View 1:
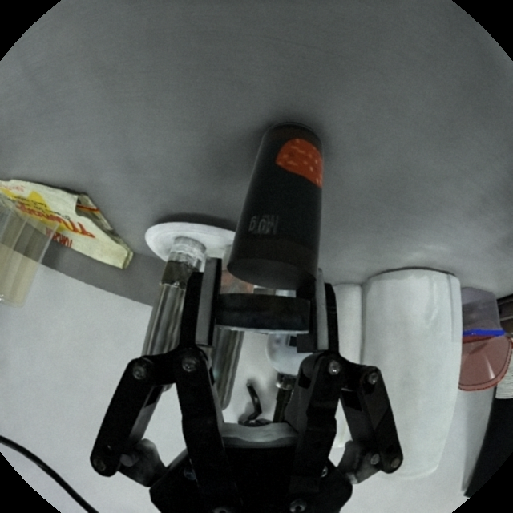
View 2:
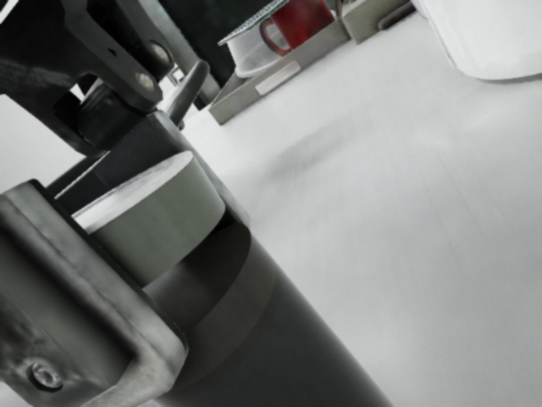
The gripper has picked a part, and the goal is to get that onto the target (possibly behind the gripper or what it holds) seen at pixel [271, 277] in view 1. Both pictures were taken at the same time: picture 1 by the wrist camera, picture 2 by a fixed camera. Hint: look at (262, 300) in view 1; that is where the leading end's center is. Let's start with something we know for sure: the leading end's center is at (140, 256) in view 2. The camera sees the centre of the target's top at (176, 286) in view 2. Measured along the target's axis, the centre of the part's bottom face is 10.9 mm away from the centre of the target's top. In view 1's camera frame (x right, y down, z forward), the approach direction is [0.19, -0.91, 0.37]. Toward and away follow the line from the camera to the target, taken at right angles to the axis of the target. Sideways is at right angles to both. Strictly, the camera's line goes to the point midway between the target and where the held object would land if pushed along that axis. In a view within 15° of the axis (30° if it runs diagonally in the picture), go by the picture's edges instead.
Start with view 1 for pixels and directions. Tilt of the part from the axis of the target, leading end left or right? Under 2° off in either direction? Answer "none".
left
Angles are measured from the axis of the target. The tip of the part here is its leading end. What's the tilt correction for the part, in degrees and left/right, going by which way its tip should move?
7° right
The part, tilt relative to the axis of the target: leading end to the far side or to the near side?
near side
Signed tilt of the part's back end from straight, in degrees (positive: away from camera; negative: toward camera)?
+5°
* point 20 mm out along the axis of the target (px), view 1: (262, 321)
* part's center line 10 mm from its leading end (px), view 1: (261, 323)
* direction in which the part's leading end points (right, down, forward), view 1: [0.07, -0.95, 0.30]
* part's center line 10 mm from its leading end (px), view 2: (111, 216)
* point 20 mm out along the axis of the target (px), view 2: (111, 220)
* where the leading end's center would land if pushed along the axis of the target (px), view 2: (175, 290)
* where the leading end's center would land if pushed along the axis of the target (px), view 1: (267, 276)
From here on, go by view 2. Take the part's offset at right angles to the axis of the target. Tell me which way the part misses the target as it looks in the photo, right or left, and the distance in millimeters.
Left, 1 millimeter
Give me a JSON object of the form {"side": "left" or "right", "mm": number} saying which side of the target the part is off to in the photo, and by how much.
{"side": "left", "mm": 1}
